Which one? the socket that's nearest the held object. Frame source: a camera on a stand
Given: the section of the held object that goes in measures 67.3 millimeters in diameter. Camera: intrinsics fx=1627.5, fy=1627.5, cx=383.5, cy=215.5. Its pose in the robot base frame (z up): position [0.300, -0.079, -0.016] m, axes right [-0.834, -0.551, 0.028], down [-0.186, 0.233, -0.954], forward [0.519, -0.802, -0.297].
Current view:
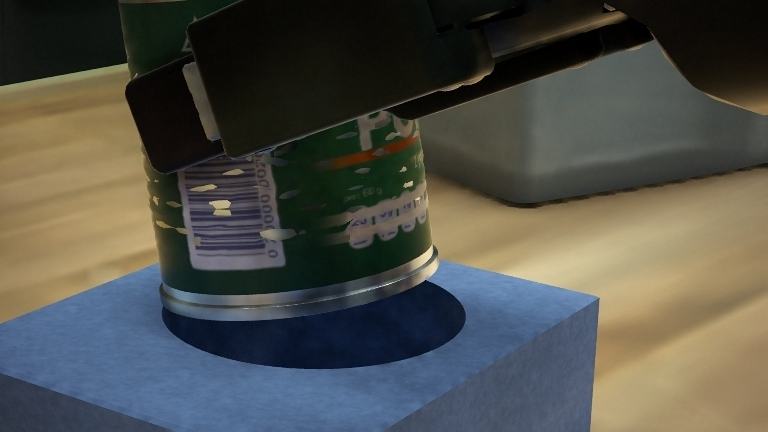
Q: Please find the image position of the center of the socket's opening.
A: [314, 310]

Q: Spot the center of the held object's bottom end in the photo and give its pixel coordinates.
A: [300, 279]

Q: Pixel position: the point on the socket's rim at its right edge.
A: [465, 312]

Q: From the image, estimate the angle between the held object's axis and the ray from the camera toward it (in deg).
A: 76

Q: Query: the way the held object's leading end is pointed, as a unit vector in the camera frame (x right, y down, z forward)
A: [0.12, 0.97, 0.21]

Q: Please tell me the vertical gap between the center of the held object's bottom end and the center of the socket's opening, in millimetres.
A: 6.5

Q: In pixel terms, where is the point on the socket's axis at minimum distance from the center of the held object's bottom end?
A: [314, 284]

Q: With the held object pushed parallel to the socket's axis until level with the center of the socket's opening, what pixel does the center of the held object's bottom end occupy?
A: [300, 305]

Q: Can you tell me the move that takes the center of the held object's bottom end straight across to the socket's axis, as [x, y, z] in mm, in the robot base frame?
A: [-4.8, 0.8, 0.0]

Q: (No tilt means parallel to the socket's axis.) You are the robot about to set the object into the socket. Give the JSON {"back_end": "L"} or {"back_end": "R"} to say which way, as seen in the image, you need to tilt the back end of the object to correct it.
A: {"back_end": "R"}

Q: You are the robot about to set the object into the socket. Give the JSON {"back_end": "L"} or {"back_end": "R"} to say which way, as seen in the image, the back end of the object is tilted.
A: {"back_end": "L"}

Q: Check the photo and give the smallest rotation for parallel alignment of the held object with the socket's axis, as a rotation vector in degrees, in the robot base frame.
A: [0, -10, 0]

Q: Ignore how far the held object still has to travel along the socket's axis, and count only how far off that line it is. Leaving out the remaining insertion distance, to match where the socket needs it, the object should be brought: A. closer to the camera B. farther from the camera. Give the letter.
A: A

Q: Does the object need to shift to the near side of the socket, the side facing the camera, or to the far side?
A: near

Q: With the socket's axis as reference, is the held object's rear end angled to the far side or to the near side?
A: far side

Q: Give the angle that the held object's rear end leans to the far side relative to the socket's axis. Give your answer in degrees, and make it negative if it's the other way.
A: 5

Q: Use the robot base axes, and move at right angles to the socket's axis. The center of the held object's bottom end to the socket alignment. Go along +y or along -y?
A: +y

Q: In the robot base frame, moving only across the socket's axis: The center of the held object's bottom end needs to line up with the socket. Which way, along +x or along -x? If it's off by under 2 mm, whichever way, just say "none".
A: -x

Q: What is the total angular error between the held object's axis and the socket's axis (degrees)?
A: 10
